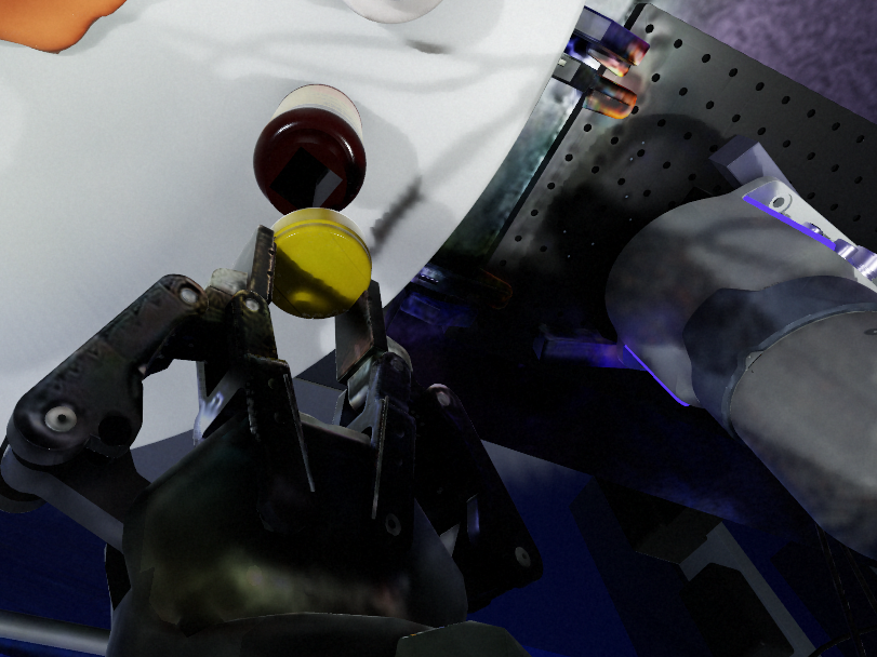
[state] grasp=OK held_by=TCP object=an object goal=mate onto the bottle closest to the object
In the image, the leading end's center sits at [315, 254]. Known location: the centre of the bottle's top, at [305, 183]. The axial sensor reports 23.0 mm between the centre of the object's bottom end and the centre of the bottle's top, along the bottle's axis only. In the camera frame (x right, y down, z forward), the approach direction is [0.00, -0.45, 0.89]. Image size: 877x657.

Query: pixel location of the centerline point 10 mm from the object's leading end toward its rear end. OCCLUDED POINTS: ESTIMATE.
[315, 269]
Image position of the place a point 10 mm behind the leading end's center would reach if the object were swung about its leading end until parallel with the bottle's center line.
[314, 266]
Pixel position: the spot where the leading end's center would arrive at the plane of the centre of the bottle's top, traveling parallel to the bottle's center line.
[318, 231]
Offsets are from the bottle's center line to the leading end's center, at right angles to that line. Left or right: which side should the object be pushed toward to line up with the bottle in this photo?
left
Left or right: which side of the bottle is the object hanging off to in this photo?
right
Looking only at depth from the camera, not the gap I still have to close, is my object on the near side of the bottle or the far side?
It's on the far side.
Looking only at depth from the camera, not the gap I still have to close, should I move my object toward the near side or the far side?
Toward the near side.
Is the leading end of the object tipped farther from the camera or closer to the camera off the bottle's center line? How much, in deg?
6.5° closer
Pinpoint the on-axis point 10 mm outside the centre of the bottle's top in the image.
[303, 191]
